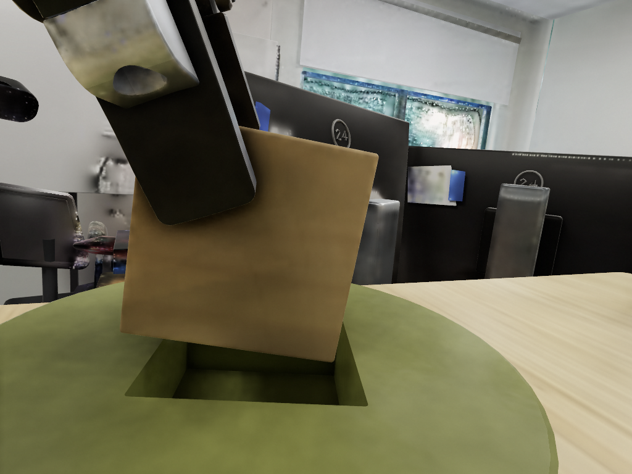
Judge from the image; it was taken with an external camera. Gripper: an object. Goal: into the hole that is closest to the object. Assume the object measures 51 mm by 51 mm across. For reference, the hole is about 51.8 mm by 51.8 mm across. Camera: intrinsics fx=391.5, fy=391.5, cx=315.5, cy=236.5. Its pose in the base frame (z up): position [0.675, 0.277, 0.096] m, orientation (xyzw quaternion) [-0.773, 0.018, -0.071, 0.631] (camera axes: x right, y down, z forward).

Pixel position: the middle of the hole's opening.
(259, 344)

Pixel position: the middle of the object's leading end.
(241, 308)

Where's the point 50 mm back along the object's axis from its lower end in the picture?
(269, 140)

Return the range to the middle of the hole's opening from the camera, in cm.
11.4 cm

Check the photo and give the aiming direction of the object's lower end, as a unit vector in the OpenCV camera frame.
[-0.19, 0.96, 0.19]

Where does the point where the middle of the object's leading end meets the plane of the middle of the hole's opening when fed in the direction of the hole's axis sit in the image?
(240, 326)

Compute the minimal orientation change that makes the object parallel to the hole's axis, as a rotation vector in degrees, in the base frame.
[0, -6, 0]

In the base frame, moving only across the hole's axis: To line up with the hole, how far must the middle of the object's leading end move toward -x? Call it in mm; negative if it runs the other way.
-6

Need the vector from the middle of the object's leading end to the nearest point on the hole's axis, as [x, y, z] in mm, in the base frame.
[5.8, -11.2, 0.0]

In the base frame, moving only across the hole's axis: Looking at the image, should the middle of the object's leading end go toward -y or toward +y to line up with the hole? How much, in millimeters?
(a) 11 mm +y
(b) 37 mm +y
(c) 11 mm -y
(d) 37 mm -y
c

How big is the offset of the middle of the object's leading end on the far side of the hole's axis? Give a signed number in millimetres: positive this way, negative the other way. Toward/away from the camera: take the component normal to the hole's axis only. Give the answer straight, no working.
11

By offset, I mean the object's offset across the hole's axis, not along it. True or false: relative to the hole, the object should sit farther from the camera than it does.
False

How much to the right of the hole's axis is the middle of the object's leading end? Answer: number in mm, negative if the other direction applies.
-6

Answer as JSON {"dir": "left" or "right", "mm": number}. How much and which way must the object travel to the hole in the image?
{"dir": "right", "mm": 6}

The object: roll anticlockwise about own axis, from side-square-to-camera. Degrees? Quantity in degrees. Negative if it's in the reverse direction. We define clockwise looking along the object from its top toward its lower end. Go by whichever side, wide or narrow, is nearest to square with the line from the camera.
-3
